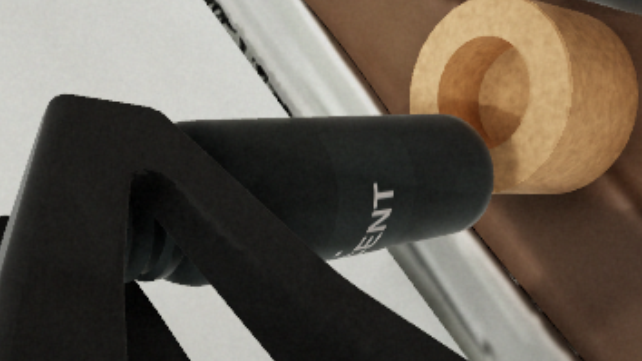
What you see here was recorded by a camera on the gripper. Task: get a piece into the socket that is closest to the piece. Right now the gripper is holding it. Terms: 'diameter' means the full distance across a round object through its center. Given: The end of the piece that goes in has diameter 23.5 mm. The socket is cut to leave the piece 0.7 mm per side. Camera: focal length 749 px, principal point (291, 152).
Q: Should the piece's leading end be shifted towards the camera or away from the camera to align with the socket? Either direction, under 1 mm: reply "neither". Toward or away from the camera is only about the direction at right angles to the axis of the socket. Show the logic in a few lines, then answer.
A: Leading end at (446, 173), socket at (480, 93)
Gap along the axis ≈ 17.5 mm
Pushed straight in, it lands at (502, 175)
Its miss has a component of 29.2 px towards the camera
Scale that way ≈ 3.79 px/mm
Offset = 29.2 / 3.79 = 7.7 mm
Final answer: away
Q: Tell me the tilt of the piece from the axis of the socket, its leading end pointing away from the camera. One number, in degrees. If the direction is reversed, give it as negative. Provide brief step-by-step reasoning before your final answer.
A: If it were straight, the piece would be seen about 41° from end-on
It's seen about 36° from end-on
Its back end leans 41 - 36 = 5° towards the camera, so its leading end points away from the camera
Final answer: +5
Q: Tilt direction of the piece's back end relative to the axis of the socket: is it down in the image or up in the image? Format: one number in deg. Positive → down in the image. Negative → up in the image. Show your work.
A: Leading end at (446, 173)
30 mm back along its center line: (340, 185)
If it were straight, that would be at (328, 169)
The difference has a component of 14.1 px down in the image
At about 5.84 px/mm, that's 14.1 / 5.84 = 2.4 mm
Its back end leans asin(2.4 / 30) = 5° that way, so its leading end points up in the image
Final answer: +5
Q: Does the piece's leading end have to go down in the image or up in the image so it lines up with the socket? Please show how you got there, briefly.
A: Leading end at (446, 173), socket at (480, 93)
Gap along the axis ≈ 17.5 mm
Pushed straight in, it lands at (502, 175)
Its miss has a component of 80.0 px down in the image
Scale that way ≈ 4.68 px/mm
Offset = 80.0 / 4.68 = 17.1 mm
Final answer: up
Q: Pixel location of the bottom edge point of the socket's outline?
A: (475, 150)
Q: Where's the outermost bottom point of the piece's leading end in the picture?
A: (443, 232)
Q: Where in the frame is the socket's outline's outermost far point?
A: (437, 91)
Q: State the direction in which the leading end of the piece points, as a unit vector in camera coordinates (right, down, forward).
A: [0.73, -0.05, 0.68]
